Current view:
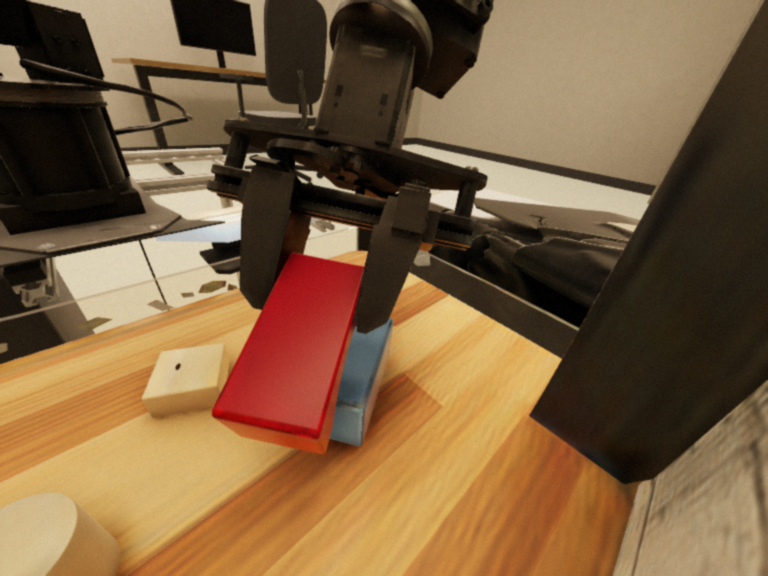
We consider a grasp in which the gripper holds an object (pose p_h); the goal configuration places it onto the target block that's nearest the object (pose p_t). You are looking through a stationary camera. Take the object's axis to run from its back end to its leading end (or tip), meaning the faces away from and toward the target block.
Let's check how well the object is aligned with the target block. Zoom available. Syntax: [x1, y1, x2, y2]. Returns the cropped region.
[20, 106, 490, 576]
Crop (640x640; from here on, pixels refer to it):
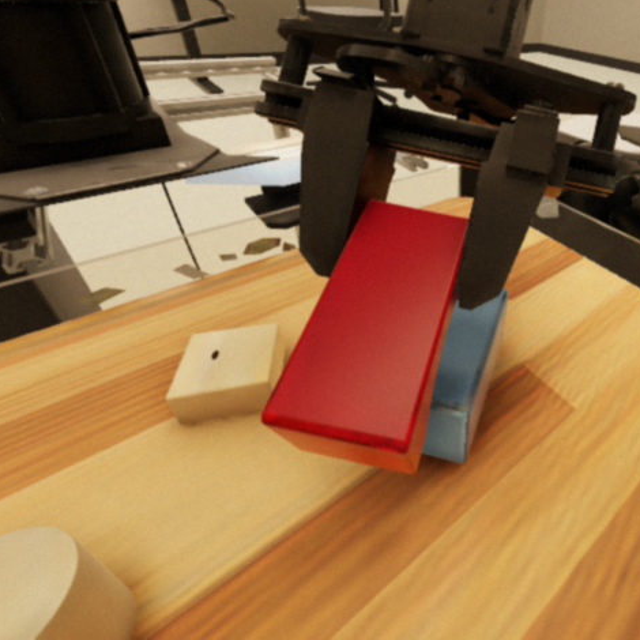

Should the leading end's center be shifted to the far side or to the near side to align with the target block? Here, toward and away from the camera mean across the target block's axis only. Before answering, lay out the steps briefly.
Leading end at (396, 349), target block at (454, 330)
Gap along the axis ≈ 12.5 mm
Pushed straight on, it lands at (398, 378)
Its miss has a component of 44.4 px to the near side
Scale that way ≈ 2.31 px/mm
Offset = 44.4 / 2.31 = 19.2 mm
Answer: far side

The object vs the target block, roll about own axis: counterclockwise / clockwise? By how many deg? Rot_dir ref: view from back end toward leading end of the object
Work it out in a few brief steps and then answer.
Across its leading end, its midline runs from (347, 339) to (445, 360)
Matched to the target block, that would run from (349, 336) to (444, 364)
So it's rolled about 5° counterclockwise
Answer: counterclockwise, 5 deg

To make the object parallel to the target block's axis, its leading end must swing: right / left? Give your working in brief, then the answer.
Leading end at (396, 349)
20 mm back along its center line: (388, 319)
If it were straight, that would be at (392, 296)
The difference has a component of 2.2 px left
At about 4.01 px/mm, that's 2.2 / 4.01 = 0.5 mm
Its back end leans asin(0.5 / 20) = 1° that way, so its leading end points right
Answer: left

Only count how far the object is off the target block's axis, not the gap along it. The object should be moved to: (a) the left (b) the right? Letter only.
b

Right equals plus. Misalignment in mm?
-18.2 mm

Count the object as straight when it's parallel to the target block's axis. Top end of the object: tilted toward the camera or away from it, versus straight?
Toward

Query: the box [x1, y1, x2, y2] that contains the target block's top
[379, 274, 509, 411]

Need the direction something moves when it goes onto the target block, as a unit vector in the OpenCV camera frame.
[-0.08, 0.84, 0.54]

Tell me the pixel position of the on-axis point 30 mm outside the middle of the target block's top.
(456, 260)
